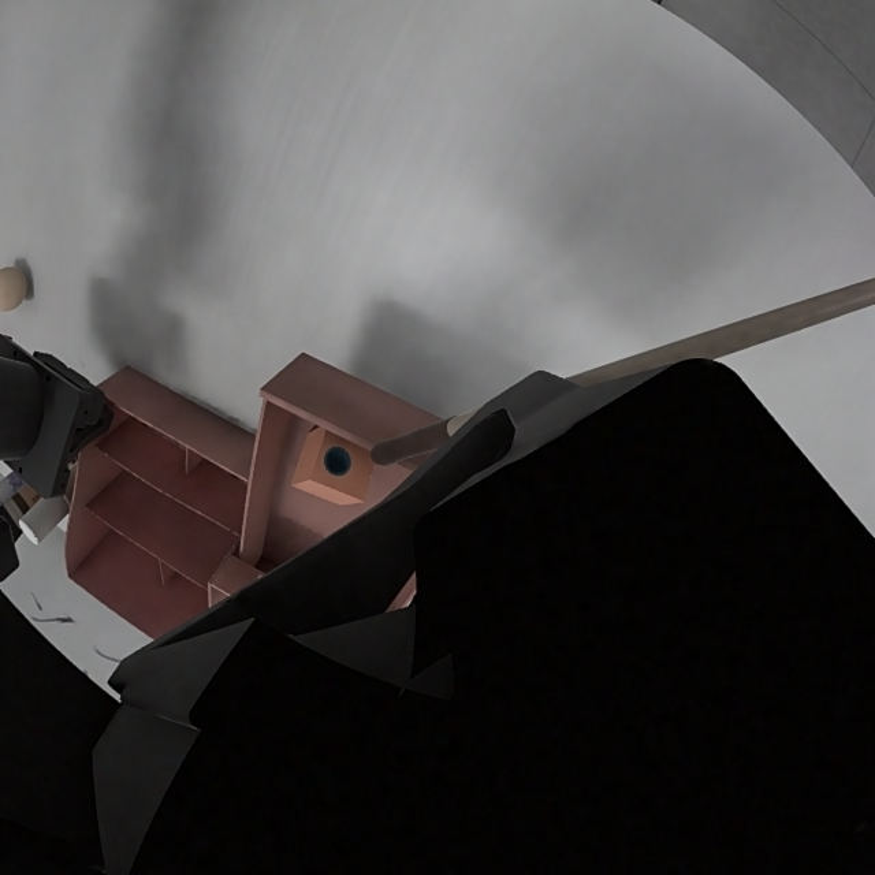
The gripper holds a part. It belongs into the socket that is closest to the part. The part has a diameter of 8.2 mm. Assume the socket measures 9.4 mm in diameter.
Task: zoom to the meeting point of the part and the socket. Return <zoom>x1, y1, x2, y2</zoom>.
<zoom>290, 400, 460, 570</zoom>
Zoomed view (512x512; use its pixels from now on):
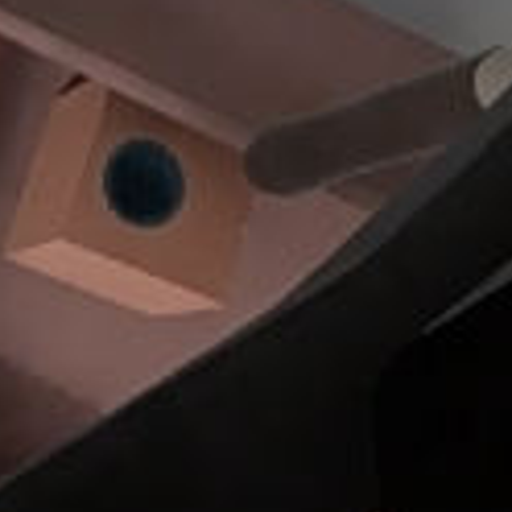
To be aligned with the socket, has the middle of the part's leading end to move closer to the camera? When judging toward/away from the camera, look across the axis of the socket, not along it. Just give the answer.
Yes
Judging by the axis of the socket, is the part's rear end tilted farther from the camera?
No
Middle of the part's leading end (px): (271, 165)
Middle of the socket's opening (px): (144, 183)
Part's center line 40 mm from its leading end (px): (469, 98)
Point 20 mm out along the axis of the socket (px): (215, 159)
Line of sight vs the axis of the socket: 25 degrees
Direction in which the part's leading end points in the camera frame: [-0.53, 0.17, 0.83]
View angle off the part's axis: 26 degrees
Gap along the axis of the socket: 26.6 mm
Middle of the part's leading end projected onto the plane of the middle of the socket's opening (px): (169, 196)
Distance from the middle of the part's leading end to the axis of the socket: 3.8 mm
